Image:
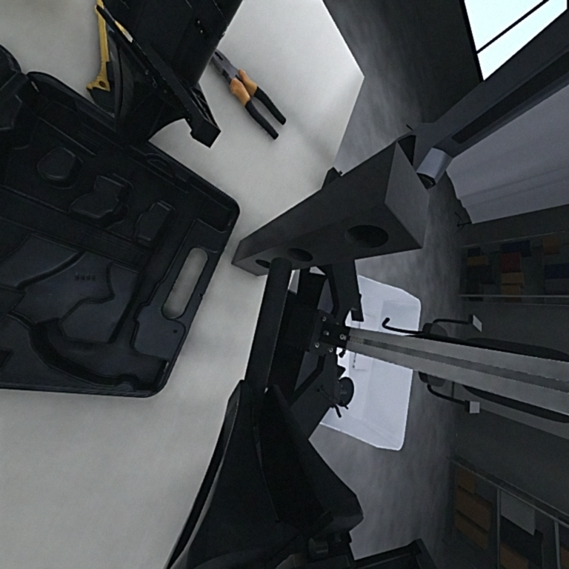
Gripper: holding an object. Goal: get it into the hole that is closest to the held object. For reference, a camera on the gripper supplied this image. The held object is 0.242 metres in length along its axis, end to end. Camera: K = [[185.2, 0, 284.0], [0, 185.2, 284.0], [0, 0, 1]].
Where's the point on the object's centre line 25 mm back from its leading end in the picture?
x=277, y=284

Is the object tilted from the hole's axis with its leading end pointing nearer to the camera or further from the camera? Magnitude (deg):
further, 14°

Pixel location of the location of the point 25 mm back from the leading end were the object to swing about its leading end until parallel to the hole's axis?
x=274, y=286

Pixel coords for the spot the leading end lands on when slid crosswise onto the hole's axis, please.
x=296, y=267

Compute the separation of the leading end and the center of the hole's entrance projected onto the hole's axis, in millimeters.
13.1 mm

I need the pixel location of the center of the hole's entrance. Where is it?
x=299, y=255

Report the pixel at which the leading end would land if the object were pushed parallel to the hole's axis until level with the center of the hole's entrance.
x=286, y=251

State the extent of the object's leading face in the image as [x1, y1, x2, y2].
[271, 256, 293, 269]

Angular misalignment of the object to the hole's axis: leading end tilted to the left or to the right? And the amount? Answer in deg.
left, 5°

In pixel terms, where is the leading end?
x=282, y=263
